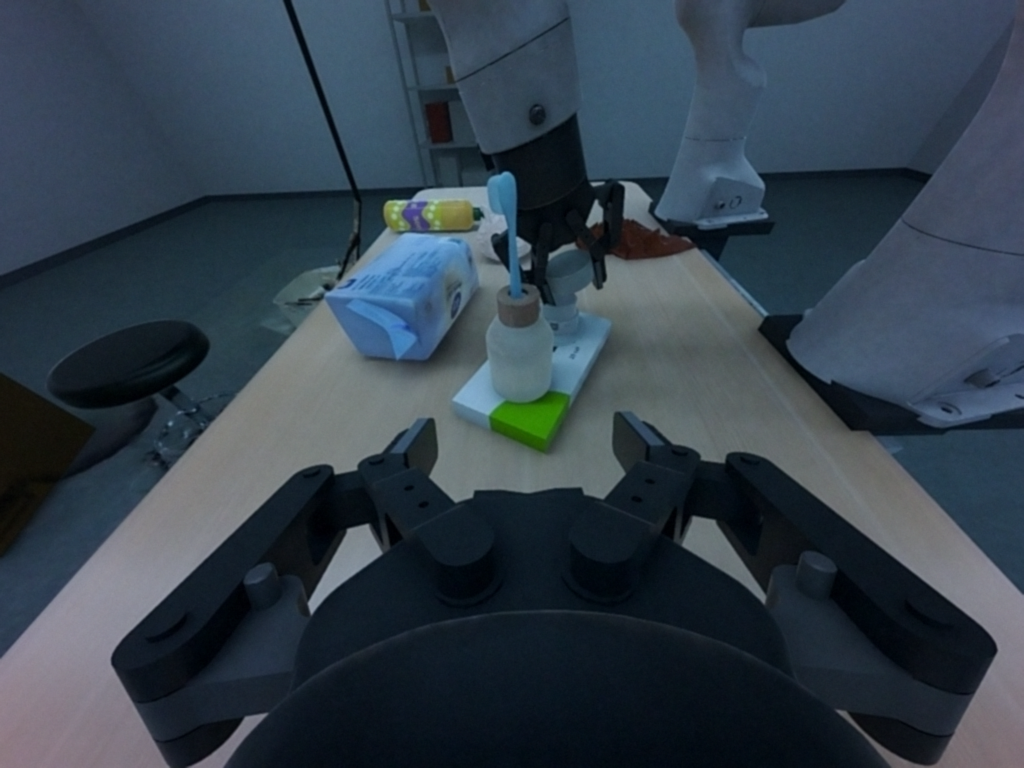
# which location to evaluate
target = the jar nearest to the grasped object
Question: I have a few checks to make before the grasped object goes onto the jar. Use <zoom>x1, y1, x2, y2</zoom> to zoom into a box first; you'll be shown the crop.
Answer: <zoom>510, 250, 610, 350</zoom>
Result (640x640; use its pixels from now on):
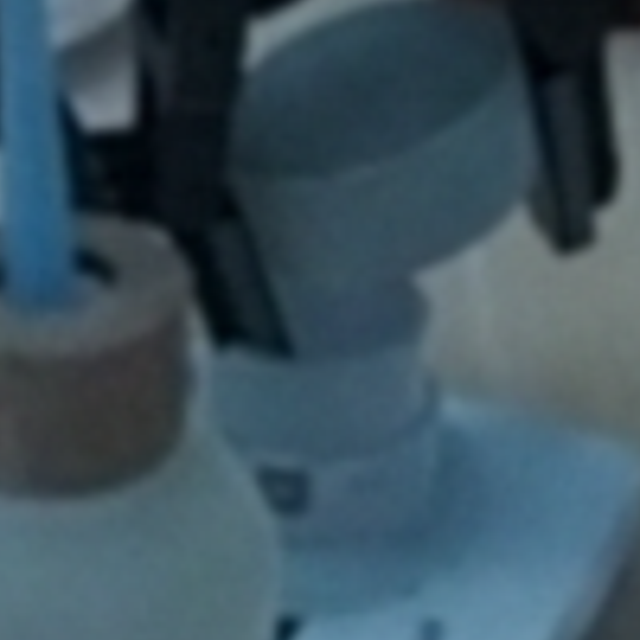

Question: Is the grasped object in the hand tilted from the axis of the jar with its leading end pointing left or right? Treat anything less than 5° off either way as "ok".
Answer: Right

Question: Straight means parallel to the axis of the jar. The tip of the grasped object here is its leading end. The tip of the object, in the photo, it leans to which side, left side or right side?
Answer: right

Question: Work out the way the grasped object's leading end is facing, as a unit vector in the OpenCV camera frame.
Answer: [0.36, 0.61, 0.71]

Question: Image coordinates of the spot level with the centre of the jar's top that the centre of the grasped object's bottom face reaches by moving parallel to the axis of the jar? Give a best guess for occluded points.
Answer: [378, 305]

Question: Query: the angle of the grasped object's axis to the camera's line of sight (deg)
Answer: 58°

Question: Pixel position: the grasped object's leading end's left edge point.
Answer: [248, 227]

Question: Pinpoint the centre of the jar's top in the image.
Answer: [315, 306]

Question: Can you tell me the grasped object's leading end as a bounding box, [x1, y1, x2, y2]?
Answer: [248, 105, 537, 289]

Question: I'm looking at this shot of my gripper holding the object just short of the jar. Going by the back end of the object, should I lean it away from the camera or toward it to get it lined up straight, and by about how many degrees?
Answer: Away from the camera, 7°

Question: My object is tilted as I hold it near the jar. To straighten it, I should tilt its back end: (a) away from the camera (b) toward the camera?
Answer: a

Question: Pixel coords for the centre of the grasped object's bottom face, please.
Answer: [389, 194]

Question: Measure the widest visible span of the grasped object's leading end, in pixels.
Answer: 302 px

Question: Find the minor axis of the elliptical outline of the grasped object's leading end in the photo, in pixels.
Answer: 161 px

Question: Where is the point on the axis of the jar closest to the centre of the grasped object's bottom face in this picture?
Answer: [323, 195]

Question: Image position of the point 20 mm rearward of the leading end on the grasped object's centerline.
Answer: [363, 98]

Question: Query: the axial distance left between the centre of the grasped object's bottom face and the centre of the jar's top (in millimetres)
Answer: 22.6 mm
